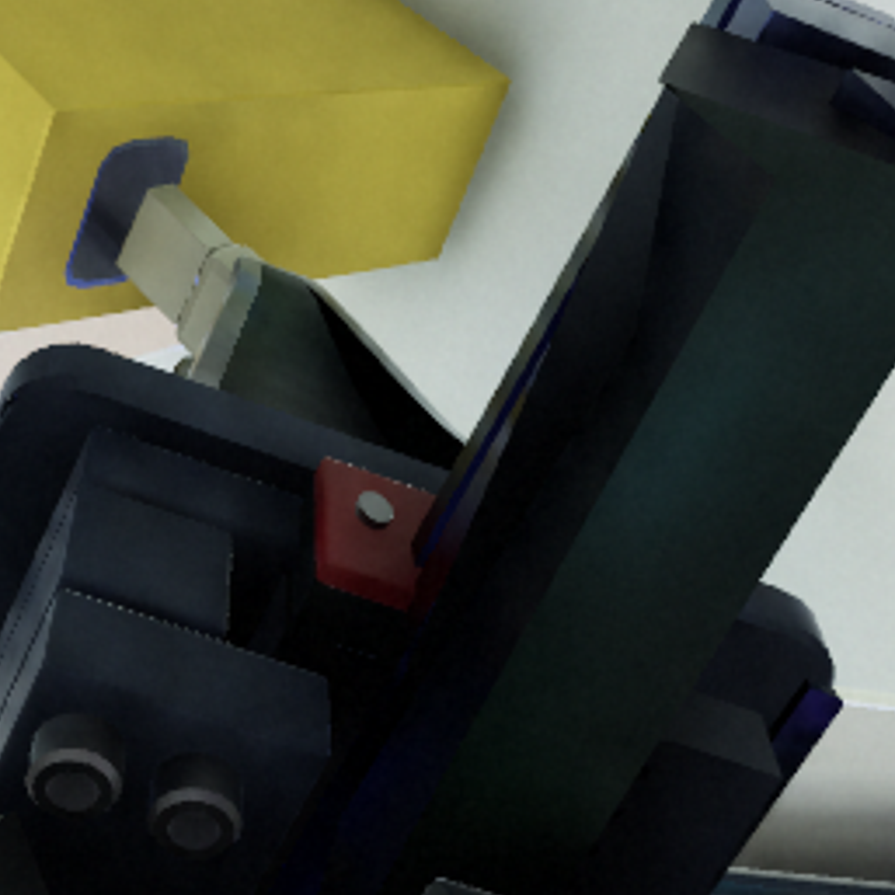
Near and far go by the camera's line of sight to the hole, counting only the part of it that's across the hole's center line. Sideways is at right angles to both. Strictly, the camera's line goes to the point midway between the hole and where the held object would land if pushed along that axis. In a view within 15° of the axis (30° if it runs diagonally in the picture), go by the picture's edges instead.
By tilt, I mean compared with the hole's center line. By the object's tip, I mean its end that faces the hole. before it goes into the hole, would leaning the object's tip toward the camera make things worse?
yes

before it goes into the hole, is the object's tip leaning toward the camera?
yes

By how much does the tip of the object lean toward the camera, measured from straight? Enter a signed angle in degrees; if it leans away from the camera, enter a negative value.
8.8°
